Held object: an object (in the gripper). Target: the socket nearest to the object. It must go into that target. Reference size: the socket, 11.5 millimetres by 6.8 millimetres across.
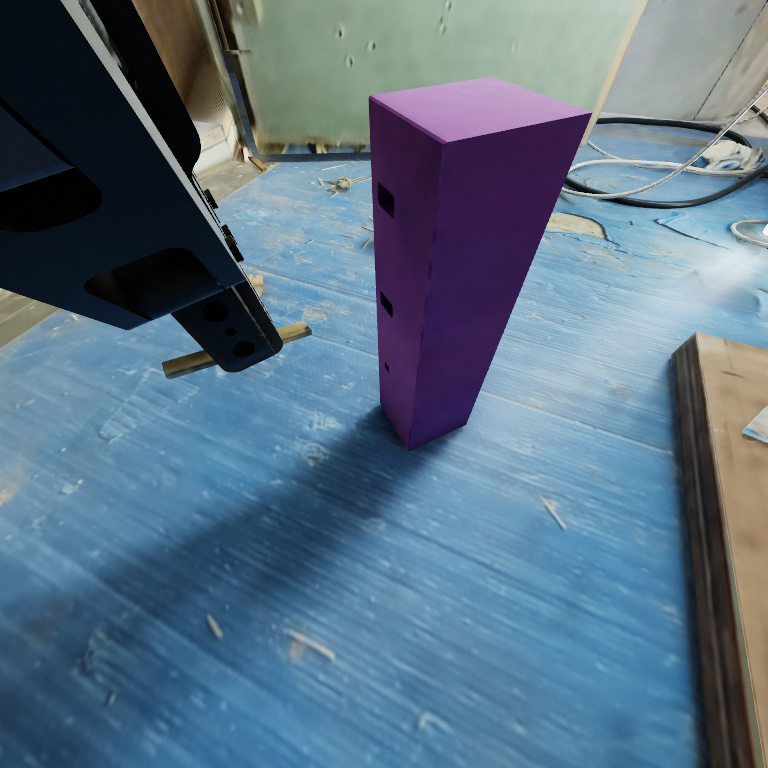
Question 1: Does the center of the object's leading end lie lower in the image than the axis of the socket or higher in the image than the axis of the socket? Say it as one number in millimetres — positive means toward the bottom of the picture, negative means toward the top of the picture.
-1.0

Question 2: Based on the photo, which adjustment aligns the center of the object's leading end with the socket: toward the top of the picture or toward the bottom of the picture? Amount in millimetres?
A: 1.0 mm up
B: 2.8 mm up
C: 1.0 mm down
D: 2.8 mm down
C

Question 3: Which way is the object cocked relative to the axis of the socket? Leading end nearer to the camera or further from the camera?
further

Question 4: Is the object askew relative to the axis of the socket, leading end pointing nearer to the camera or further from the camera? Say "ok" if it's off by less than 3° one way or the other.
further

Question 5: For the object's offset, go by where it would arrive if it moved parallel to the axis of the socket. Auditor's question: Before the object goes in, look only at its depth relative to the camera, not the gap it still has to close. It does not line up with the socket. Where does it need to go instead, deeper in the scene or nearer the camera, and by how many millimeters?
Nearer the camera, 2.4 mm

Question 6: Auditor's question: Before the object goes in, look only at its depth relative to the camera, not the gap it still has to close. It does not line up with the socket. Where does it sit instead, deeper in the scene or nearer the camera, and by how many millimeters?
Deeper in the scene, 2.4 mm

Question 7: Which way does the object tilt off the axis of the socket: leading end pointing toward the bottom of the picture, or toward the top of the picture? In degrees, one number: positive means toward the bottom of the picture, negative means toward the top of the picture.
1

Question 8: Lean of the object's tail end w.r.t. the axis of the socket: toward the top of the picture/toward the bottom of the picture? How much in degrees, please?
up, 1°

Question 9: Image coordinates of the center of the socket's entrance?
(386, 304)

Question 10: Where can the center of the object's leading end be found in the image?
(309, 327)

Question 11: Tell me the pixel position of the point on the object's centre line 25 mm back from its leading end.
(245, 346)

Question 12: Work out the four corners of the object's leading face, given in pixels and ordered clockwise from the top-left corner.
(306, 319), (312, 330), (313, 335), (306, 323)

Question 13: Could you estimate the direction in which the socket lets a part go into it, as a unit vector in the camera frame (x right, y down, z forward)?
[0.90, -0.36, 0.25]

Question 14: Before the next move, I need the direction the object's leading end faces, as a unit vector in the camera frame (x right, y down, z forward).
[0.87, -0.35, 0.34]

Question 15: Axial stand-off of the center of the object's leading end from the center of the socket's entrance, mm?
32.5 mm

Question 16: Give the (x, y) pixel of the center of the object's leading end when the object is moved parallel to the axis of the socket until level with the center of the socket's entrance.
(383, 302)

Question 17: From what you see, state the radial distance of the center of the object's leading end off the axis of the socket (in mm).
2.7 mm
